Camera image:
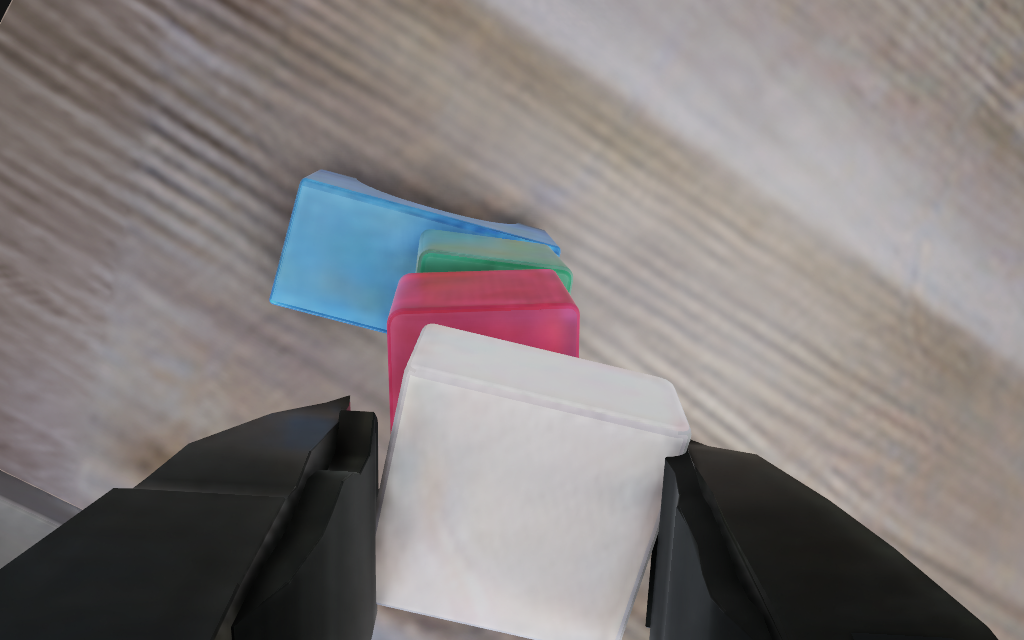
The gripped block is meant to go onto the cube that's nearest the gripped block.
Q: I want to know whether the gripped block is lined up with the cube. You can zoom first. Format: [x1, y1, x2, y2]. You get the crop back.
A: [300, 130, 810, 640]
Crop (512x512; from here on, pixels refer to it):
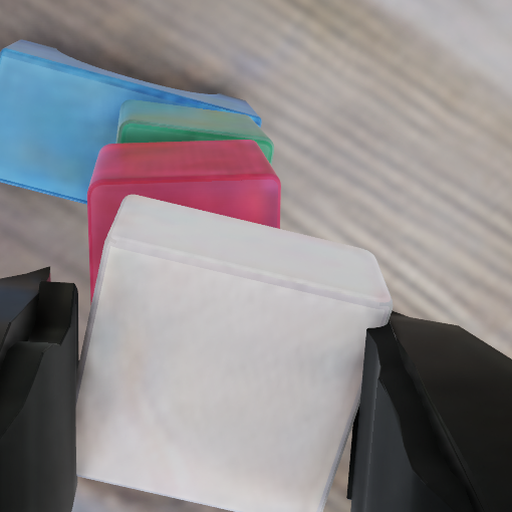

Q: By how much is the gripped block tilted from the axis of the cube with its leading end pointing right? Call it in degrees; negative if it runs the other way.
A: 8

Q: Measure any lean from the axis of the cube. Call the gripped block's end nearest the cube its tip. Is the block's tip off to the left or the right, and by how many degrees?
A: The right, 8°

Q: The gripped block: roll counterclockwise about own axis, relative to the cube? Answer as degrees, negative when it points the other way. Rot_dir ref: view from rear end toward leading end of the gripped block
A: -13

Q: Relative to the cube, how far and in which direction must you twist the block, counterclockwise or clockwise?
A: Twist it 13° counterclockwise.

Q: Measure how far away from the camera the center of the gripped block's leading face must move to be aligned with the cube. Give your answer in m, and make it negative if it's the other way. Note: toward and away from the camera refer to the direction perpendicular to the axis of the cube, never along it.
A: 0.0015

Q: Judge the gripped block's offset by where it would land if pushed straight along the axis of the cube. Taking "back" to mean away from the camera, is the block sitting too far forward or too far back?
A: too far forward

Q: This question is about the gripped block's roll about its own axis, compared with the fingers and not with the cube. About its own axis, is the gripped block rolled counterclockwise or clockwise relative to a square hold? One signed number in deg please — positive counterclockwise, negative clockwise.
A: -10

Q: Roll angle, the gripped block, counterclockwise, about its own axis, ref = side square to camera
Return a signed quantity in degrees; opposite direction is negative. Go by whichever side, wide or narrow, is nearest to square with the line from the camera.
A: -11

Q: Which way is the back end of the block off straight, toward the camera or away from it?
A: Away from the camera, by 3°.

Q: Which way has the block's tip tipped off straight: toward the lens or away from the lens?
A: Toward the lens, by 3°.

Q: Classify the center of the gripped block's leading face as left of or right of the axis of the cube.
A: Right

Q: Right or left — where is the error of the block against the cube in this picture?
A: Right
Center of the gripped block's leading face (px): (222, 326)
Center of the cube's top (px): (186, 273)
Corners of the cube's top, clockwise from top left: (85, 179), (283, 175), (279, 360), (92, 367)
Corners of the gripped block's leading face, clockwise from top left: (125, 189), (375, 248), (309, 451), (80, 398)
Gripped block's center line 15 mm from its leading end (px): (218, 393)
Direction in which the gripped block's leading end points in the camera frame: [0.04, -0.31, 0.95]
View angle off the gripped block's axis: 28°
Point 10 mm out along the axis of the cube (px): (190, 296)
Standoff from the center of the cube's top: 0.0257 m
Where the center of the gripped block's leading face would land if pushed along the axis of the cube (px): (205, 259)
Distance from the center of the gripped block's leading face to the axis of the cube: 0.0037 m
